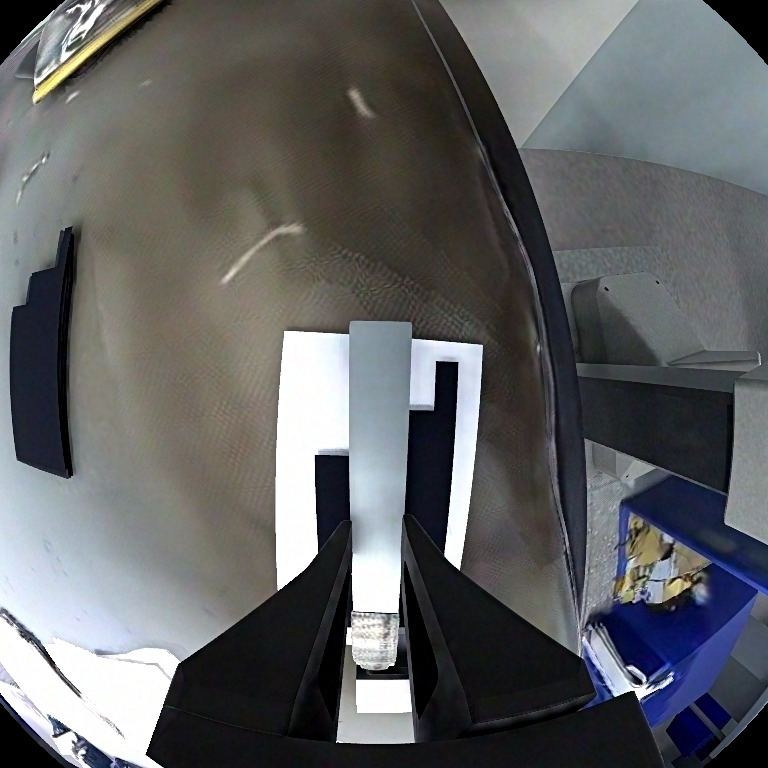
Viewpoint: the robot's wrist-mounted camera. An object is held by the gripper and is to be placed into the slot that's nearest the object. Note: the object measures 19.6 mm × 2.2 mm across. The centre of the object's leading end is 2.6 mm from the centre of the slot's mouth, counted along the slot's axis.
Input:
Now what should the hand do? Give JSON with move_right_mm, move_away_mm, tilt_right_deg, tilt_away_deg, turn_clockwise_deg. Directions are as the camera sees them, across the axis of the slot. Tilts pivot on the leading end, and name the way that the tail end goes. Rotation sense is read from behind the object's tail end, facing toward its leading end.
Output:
{"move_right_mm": 8.2, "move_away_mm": 0.8, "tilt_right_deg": 0, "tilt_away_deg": 6, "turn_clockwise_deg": -3}
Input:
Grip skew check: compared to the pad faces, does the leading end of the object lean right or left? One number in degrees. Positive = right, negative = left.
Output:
0
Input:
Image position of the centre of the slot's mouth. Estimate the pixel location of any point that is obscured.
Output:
[392, 671]
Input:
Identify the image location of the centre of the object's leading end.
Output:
[374, 668]
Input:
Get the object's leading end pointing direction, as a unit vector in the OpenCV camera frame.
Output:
[-0.02, 0.98, 0.18]
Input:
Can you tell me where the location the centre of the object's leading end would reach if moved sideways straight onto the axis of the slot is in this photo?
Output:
[392, 668]
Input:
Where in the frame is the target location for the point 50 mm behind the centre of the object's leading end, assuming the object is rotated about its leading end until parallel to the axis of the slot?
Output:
[376, 592]
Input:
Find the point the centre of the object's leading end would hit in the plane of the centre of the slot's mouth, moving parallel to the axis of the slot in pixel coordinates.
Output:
[374, 671]
